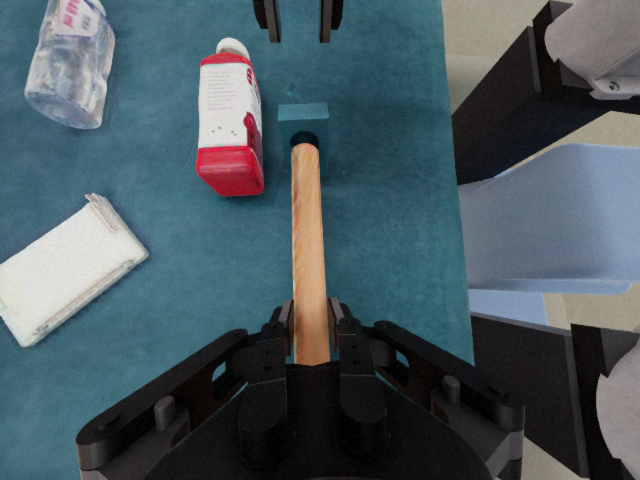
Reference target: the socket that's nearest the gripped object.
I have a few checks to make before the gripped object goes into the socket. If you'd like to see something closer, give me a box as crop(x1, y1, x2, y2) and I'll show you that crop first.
crop(230, 80, 360, 210)
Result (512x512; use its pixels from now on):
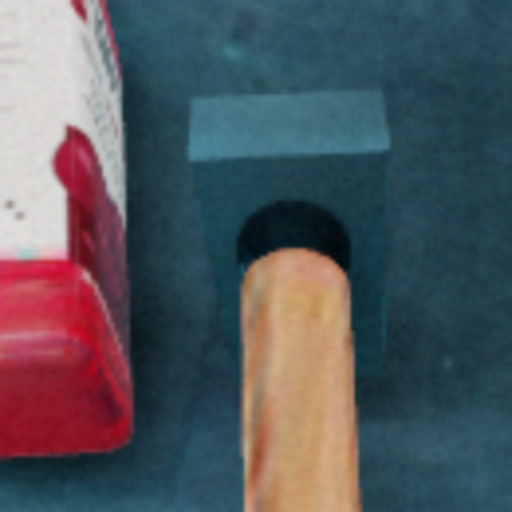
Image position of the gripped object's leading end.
(295, 284)
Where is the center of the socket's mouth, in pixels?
(293, 254)
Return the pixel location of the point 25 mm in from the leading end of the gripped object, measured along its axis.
(298, 373)
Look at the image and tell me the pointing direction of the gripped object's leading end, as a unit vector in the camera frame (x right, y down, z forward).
[-0.05, -0.96, 0.27]
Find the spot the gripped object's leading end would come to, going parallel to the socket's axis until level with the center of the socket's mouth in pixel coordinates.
(294, 248)
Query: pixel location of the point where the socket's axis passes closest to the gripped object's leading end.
(295, 290)
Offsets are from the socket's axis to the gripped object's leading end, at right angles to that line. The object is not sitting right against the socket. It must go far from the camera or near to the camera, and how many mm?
Far from the camera, by 2 mm.
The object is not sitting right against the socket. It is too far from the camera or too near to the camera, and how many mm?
Too near to the camera, by 2 mm.
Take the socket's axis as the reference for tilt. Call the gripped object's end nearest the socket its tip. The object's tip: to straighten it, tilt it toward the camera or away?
Away, by 12°.
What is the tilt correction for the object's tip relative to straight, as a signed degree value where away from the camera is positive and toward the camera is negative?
+12°
